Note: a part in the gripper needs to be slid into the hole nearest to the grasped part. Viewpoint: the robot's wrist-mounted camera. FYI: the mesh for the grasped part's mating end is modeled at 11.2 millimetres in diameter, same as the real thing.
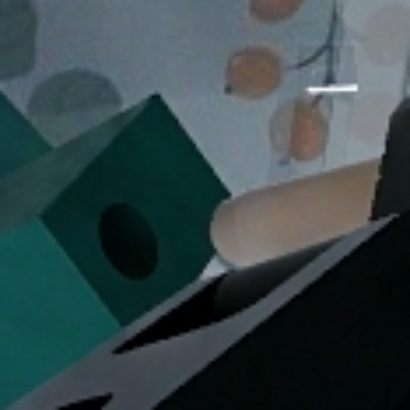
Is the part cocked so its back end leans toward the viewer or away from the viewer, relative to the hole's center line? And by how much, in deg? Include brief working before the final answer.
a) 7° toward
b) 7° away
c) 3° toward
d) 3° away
If it were straight, the part would be seen about 54° from end-on
It's seen about 47° from end-on
Its back end leans 54 - 47 = 7° toward the viewer, so its leading end points away from the viewer
=> a
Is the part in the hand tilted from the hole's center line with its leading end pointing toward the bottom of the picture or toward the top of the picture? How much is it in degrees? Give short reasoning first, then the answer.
Leading end at [221, 235]
20 mm back along its center line: [322, 211]
If it were straight, that would be at [324, 187]
The difference has a component of 20.6 px toward the bottom of the picture
At about 7.08 px/mm, that's 20.6 / 7.08 = 2.9 mm
Its back end leans asin(2.9 / 20) = 8° that way, so its leading end points toward the top of the picture
=> up, 8°
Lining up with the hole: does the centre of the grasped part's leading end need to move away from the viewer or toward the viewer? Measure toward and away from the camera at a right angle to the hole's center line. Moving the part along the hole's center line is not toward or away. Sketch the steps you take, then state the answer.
Leading end at [221, 235], hole at [129, 241]
Gap along the axis ≈ 14.8 mm
Pushed straight in, it lands at [150, 268]
Its miss has a component of 8.2 px away from the viewer
Scale that way ≈ 4.24 px/mm
Offset = 8.2 / 4.24 = 1.9 mm
=> toward
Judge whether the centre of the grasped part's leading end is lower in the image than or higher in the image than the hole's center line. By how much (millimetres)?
lower, 5.2 mm
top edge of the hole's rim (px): [111, 204]
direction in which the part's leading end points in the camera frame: [-0.77, 0.24, 0.59]
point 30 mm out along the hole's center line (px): [276, 169]
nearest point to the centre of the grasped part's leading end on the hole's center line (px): [199, 206]
